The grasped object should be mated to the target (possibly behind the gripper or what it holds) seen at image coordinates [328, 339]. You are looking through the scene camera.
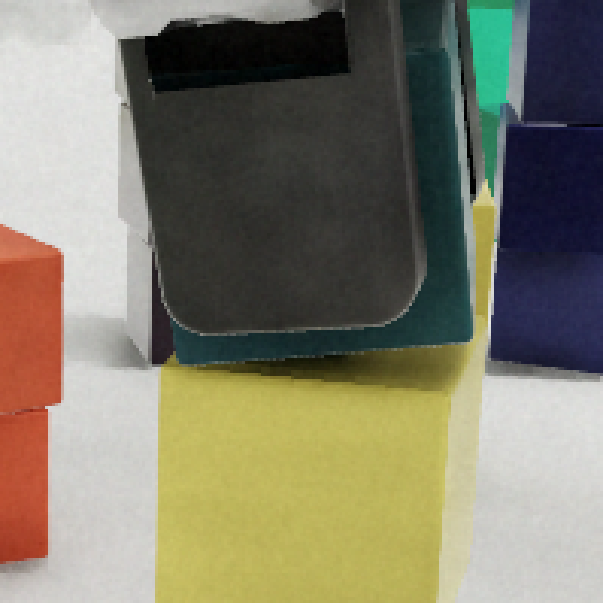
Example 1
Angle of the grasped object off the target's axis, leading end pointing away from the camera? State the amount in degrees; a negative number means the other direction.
3
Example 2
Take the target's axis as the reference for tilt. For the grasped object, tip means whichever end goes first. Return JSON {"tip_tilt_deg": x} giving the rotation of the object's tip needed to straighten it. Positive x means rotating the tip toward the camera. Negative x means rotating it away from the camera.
{"tip_tilt_deg": 3}
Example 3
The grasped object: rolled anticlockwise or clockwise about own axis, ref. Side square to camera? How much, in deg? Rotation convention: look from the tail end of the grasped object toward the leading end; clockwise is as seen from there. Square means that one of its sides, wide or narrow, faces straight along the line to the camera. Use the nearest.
clockwise, 6 degrees
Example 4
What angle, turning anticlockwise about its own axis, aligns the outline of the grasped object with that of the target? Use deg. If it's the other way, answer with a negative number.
-7
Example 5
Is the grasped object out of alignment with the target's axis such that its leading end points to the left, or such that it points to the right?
right
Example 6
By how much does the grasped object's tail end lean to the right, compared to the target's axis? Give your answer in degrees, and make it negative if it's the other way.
-8
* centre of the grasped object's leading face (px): (331, 310)
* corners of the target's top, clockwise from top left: (223, 291), (490, 313), (452, 394), (154, 366)
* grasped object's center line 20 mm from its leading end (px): (309, 96)
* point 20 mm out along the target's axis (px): (338, 123)
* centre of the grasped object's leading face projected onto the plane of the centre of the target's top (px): (330, 339)
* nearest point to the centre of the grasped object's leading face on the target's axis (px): (329, 310)
